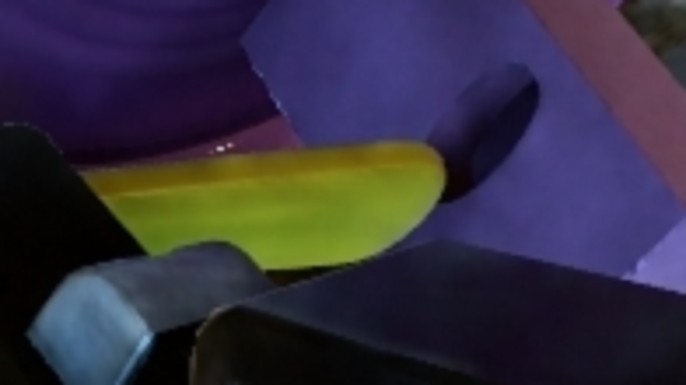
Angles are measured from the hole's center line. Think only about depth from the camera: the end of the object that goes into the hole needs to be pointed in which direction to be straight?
Away from the camera
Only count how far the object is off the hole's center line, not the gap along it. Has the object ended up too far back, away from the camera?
Yes
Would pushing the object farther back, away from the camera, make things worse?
Yes
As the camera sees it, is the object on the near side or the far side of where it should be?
the far side
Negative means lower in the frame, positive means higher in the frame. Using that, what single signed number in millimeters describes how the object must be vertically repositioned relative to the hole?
+10 mm
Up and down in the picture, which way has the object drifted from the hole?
Down
